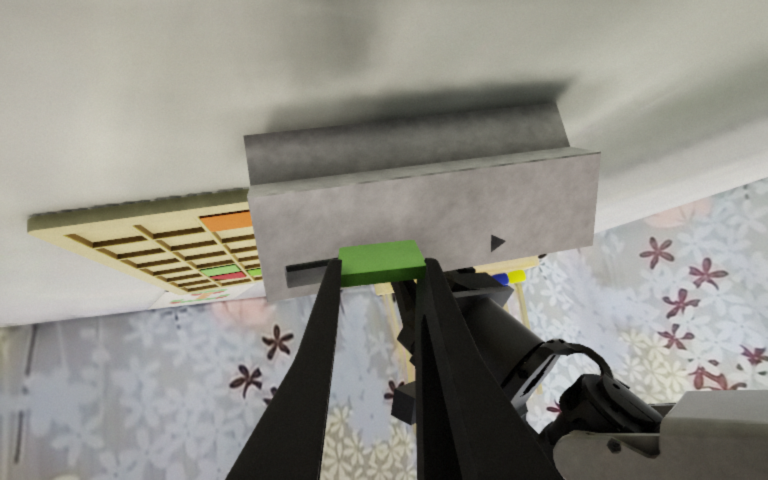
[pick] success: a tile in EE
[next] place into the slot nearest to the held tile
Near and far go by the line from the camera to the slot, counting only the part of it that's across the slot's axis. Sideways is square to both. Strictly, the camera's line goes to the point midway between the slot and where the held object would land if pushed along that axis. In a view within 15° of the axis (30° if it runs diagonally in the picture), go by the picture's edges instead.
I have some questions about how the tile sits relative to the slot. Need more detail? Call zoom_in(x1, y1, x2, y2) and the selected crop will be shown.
zoom_in(250, 40, 570, 360)
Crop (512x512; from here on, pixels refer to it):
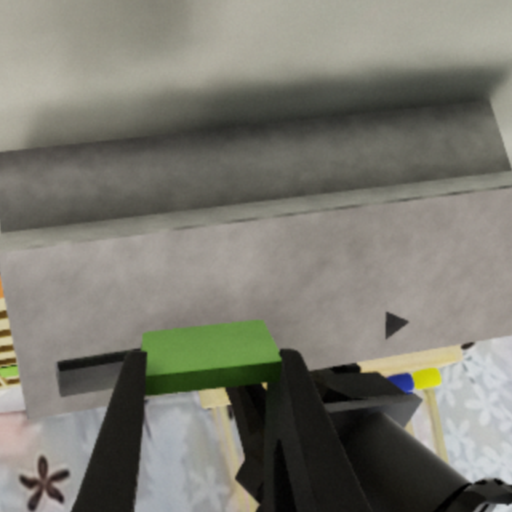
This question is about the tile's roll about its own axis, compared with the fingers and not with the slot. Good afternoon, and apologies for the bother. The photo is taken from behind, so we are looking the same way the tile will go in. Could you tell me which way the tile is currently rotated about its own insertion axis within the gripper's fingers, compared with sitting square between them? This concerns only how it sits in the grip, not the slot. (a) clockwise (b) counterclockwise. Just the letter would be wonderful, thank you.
b
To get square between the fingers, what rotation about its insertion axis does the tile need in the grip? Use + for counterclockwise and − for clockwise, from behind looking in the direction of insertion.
-10°
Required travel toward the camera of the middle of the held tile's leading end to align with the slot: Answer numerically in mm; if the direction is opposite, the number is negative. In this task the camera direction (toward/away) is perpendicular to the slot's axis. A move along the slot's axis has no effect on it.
-4
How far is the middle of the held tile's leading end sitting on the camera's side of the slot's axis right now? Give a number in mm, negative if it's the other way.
4
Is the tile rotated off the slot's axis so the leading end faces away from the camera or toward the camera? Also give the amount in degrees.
Away, 5°
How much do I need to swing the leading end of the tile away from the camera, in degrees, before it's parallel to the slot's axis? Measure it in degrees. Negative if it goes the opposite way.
-5
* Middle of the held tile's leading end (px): [203, 333]
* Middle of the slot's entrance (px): [124, 368]
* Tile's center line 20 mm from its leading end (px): [211, 368]
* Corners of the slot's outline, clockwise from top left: [53, 361], [188, 340], [191, 375], [60, 397]
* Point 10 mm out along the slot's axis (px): [130, 386]
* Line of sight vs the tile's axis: 18°
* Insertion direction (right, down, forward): [-0.23, -0.30, 0.92]
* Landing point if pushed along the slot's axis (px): [192, 317]
